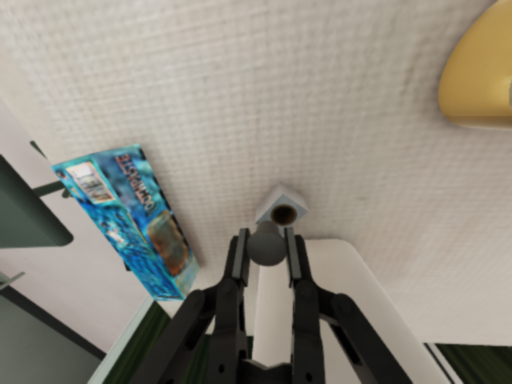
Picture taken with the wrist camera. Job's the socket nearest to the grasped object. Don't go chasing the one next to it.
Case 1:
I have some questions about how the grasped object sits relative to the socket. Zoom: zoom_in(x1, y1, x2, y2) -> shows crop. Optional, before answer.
zoom_in(220, 180, 320, 280)
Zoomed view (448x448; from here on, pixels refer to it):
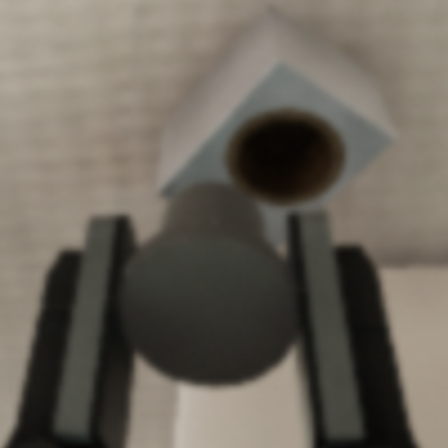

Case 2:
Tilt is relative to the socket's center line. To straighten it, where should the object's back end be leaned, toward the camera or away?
It should be leaned away from the camera.

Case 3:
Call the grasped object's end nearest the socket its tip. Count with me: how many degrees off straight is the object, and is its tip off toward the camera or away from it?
9 degrees, away from the camera.

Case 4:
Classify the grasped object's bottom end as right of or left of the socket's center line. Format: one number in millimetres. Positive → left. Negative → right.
16.6

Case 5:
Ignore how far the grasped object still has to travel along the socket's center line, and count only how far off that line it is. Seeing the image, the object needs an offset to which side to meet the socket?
The right

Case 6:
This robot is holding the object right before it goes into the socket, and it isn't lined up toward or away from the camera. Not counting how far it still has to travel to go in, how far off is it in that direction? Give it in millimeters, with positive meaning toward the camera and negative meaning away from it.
+4.8 mm

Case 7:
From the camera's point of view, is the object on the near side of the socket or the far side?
The near side.

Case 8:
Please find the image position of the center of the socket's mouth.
(284, 159)

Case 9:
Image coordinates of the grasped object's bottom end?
(213, 224)

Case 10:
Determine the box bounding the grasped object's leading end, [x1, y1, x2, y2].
[161, 178, 265, 268]

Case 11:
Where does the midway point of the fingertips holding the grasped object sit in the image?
(209, 270)

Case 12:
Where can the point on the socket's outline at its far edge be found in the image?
(286, 197)

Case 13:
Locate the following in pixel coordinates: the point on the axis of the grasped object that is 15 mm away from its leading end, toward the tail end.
(210, 270)

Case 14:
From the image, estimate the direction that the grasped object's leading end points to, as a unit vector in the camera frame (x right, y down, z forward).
[0.10, -0.32, 0.94]

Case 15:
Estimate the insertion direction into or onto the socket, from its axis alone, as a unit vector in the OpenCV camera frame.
[0.07, -0.46, 0.89]

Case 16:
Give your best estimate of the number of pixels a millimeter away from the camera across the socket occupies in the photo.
3.4

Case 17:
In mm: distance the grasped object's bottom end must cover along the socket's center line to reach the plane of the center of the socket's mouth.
27.2 mm

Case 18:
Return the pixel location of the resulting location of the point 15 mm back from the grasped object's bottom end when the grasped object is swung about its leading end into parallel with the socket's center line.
(212, 280)
